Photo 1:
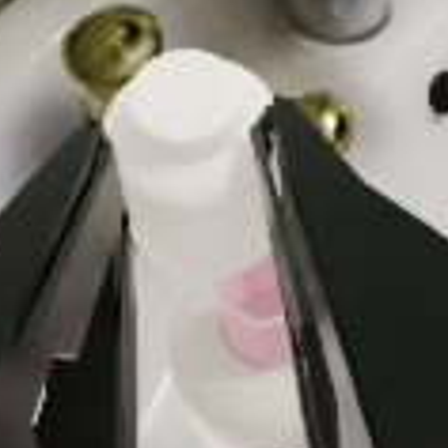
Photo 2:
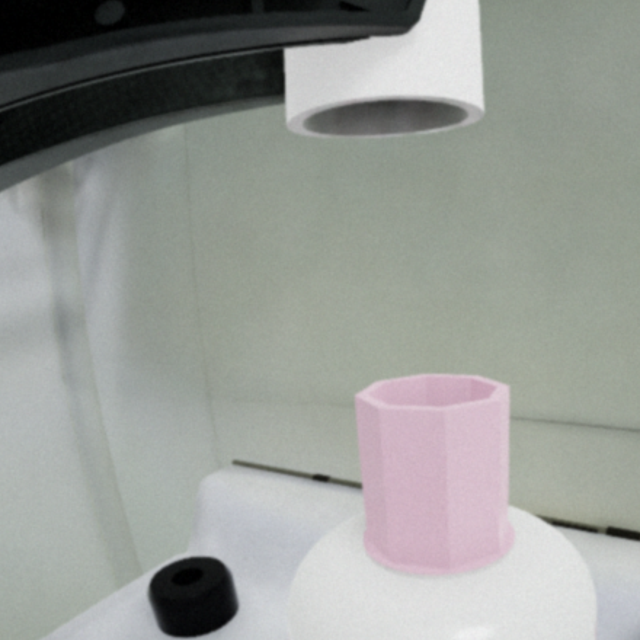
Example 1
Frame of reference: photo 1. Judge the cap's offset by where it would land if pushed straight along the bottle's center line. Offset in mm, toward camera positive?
2.1 mm
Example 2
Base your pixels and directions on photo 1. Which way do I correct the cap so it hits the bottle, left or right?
right
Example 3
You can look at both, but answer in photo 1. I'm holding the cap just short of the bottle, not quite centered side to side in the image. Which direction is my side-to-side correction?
Rightward.
